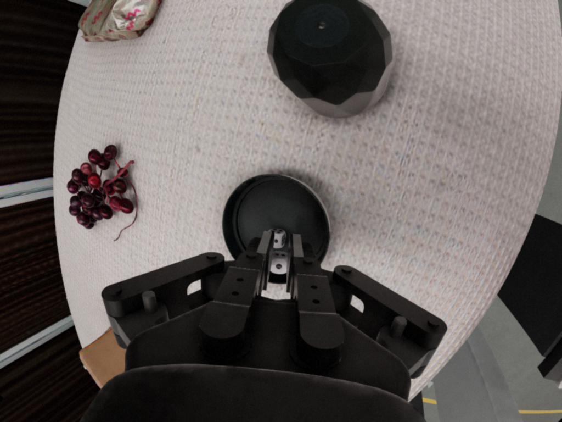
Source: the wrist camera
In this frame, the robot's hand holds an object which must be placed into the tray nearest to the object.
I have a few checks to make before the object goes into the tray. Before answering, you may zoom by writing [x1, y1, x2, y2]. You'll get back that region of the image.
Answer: [140, 140, 380, 380]
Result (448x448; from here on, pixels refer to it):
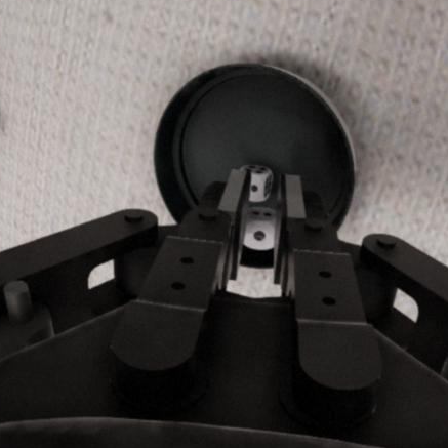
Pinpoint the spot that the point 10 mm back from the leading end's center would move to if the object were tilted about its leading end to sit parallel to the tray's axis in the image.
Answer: [251, 231]
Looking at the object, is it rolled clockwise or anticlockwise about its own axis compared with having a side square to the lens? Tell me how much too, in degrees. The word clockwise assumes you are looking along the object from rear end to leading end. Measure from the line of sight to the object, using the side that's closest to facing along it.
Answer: 0°
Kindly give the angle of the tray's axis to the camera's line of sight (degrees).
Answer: 26°
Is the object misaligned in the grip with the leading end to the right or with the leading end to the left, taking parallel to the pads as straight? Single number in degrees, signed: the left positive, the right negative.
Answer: 0
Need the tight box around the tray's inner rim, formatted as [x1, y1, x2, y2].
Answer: [156, 66, 350, 265]
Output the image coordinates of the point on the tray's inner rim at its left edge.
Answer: [155, 162]
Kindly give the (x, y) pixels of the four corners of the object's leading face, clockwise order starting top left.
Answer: [246, 205], [278, 208], [274, 236], [244, 232]
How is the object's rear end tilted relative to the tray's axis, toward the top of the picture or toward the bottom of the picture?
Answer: Down
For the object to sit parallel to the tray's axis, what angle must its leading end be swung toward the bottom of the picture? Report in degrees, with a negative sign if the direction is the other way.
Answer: 4
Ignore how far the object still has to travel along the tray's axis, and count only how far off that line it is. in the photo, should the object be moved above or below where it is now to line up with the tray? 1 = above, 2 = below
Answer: 1
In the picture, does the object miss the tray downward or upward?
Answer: It misses downward in the picture.
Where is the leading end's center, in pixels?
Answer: [261, 221]
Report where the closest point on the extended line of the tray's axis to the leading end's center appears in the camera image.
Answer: [240, 176]
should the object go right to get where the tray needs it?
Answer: no
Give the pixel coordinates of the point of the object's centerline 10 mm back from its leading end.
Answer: [259, 233]
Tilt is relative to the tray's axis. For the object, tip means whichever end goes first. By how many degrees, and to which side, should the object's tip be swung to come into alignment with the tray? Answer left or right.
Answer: 16 degrees, right
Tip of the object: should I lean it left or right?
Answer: Right.
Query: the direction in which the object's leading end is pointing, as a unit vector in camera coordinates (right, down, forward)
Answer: [0.04, -0.28, 0.96]
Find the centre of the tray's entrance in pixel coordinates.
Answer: [246, 172]
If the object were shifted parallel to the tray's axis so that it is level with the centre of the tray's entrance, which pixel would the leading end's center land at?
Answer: [265, 215]
